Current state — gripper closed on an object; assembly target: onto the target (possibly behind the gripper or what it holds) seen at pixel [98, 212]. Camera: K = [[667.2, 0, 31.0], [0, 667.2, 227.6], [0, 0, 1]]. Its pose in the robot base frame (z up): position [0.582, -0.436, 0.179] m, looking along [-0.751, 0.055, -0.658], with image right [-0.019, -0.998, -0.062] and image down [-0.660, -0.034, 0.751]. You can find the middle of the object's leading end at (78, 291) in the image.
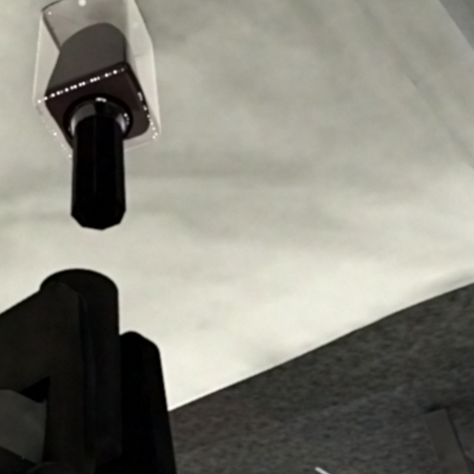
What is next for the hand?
Shift the object 0.0042 m right and 0.0019 m toward the camera. Then guide it straight on.
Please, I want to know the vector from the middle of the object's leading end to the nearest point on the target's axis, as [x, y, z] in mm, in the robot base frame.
[2.1, -4.1, 0.0]
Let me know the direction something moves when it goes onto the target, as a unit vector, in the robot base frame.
[0.00, 0.00, -1.00]
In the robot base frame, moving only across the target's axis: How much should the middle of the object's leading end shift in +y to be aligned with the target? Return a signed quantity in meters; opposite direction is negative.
-0.0041
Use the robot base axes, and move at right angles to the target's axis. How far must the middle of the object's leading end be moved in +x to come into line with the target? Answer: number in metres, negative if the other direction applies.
0.0021
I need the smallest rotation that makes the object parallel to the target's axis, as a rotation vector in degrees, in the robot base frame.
[0, 0, 0]
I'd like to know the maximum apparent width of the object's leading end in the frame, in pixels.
80
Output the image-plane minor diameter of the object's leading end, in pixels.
47
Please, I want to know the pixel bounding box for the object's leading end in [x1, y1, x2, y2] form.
[38, 267, 118, 314]
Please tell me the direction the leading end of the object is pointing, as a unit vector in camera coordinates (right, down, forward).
[0.07, -0.75, 0.66]
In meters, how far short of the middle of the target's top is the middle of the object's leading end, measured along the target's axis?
0.0209 m
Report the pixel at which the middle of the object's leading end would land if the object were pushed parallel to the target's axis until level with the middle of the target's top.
(80, 218)
